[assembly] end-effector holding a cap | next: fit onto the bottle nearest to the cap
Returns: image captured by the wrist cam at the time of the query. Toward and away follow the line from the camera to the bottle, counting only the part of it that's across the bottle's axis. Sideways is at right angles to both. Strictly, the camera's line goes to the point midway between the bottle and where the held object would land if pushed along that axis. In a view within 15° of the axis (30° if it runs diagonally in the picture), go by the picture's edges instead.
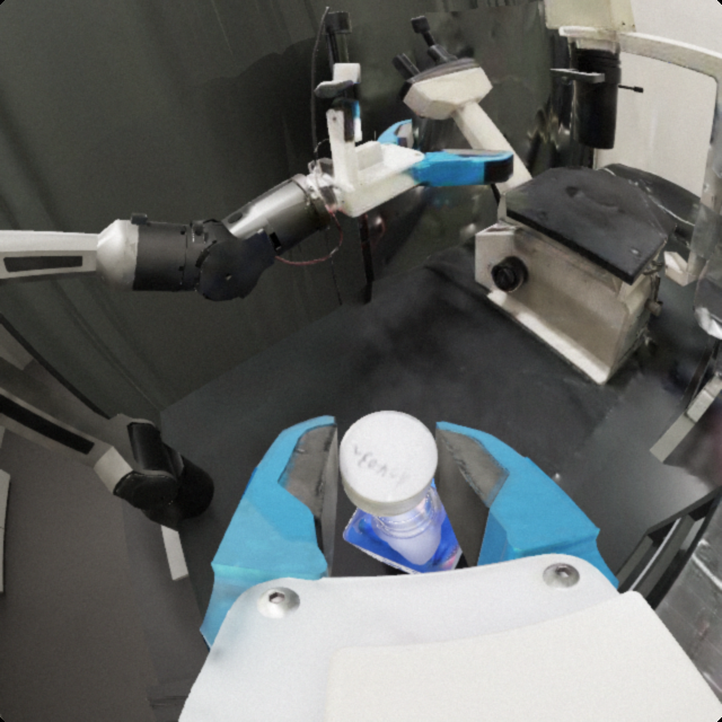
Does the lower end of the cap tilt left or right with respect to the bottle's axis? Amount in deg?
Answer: 9 deg left
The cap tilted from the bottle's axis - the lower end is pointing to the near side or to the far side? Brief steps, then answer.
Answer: Lower end at (387,472)
20 mm back along its center line: (388,457)
If it were straight, that would be at (378,455)
The difference has a component of 5.9 px to the near side
At about 2.26 px/mm, that's 5.9 / 2.26 = 2.6 mm
Its top leans asin(2.6 / 20) = 7° that way, so its lower end points to the far side
Final answer: Far side
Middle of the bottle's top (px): (397,494)
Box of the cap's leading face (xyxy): [341, 431, 432, 517]
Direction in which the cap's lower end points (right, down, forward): [0.05, 0.59, 0.81]
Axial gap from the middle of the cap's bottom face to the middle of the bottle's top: 33.4 mm
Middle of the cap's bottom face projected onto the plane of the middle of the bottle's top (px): (397,494)
